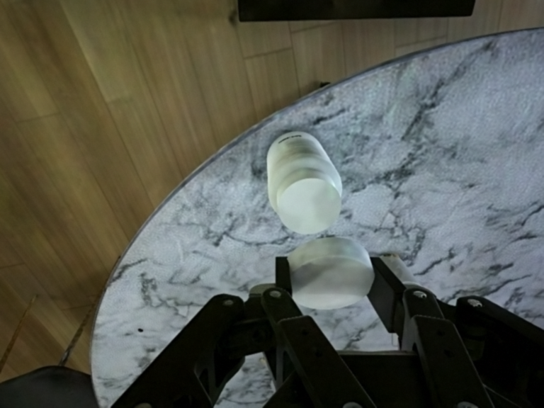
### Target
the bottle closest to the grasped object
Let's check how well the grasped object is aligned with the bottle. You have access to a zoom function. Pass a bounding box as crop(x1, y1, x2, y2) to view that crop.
crop(210, 140, 420, 350)
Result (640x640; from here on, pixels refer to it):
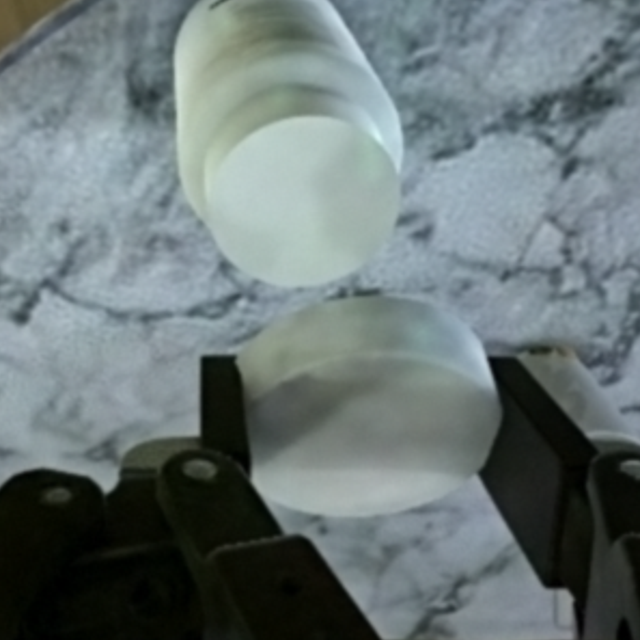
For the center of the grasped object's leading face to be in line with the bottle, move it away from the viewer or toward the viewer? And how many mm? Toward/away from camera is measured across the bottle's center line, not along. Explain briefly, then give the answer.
Leading end at (355, 384), bottle at (304, 206)
Gap along the axis ≈ 36.3 mm
Pushed straight on, it lands at (323, 275)
Its miss has a component of 72.2 px away from the viewer
Scale that way ≈ 3.98 px/mm
Offset = 72.2 / 3.98 = 18.1 mm
=> 18.1 mm toward
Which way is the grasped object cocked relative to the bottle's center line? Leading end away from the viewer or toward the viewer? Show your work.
Leading end at (355, 384)
10 mm back along its center line: (364, 430)
If it were straight, that would be at (366, 422)
The difference has a component of 7.9 px away from the viewer
At about 4.36 px/mm, that's 7.9 / 4.36 = 1.8 mm
Its back end leans asin(1.8 / 10) = 10° that way, so its leading end points toward the viewer
=> Toward
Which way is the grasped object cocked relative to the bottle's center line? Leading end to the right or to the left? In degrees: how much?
4° right
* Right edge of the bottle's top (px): (400, 177)
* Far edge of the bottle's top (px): (327, 283)
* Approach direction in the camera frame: [-0.03, -0.47, 0.88]
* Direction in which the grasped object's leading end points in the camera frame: [-0.01, -0.63, 0.78]
